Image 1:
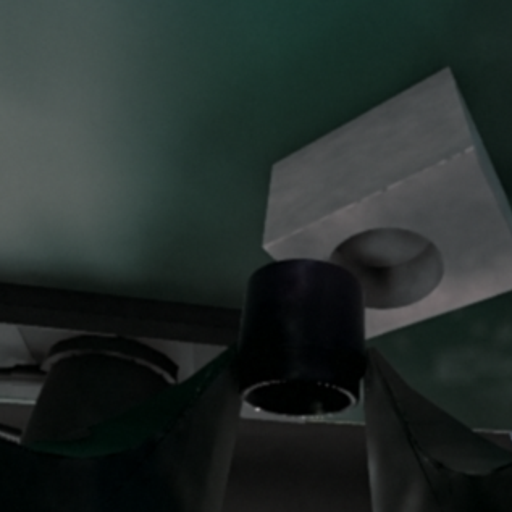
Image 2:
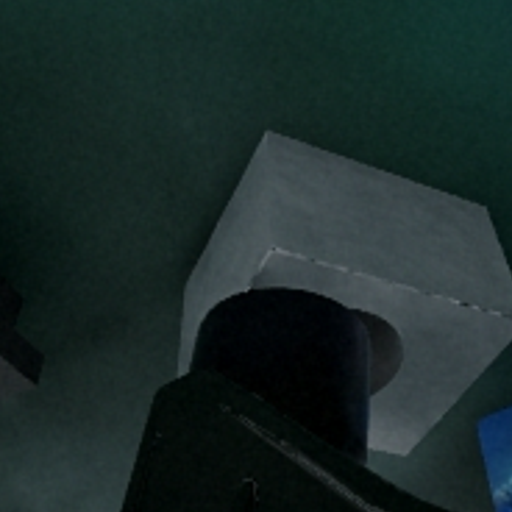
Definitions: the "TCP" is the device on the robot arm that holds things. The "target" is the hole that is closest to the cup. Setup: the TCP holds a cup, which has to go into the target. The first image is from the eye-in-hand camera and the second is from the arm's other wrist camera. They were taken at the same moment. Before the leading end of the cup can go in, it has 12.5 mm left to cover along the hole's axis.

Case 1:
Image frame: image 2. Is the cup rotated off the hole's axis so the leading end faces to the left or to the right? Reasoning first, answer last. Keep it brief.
Leading end at (284, 340)
10 mm back along its center line: (279, 381)
If it were straight, that would be at (286, 378)
The difference has a component of 7.5 px to the left
At about 4.91 px/mm, that's 7.5 / 4.91 = 1.5 mm
Its back end leans asin(1.5 / 10) = 9° that way, so its leading end points to the right
=> Right
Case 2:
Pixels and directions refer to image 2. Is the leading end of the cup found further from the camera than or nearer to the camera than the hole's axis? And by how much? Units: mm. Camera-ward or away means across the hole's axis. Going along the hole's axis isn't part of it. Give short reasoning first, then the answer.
Image 2: leading end at (284, 340), hole at (326, 362)
Image 1: leading end at (305, 290), hole at (384, 272)
Let g be the gap along the axis, d the offset away from image 2's camera, and s the offset to the right in image 2
s ≈ -9.1 mm
In image 2 it looks -5.6 mm out along the axis: 0.79 g + 0.61 d + 0.02 s = -5.6
In image 1 it looks -25.2 mm across the axis (right is positive): 0.78 d + 0.63 s = -25.2
Solving: g = 12.4 mm, d = -25.0 mm
=> 25.0 mm nearer
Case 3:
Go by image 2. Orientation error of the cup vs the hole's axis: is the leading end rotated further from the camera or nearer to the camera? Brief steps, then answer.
Leading end at (284, 340)
10 mm back along its center line: (279, 381)
If it were straight, that would be at (286, 378)
The difference has a component of 2.4 px further from the camera
At about 3.02 px/mm, that's 2.4 / 3.02 = 0.8 mm
Its back end leans asin(0.8 / 10) = 5° that way, so its leading end points nearer to the camera
=> Nearer
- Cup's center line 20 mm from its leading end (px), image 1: (303, 348)
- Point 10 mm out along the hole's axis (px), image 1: (386, 294)
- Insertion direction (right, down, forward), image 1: [0.02, -0.77, 0.64]
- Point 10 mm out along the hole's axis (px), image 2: (329, 396)
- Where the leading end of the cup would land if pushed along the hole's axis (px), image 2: (282, 297)
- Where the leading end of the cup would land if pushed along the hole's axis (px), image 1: (306, 262)
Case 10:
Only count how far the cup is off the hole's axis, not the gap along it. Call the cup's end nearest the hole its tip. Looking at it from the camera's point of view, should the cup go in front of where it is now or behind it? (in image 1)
behind
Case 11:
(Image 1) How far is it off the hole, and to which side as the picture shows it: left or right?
25.9 mm to the left
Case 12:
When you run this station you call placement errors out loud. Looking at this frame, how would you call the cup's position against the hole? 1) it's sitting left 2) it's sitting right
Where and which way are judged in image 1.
1
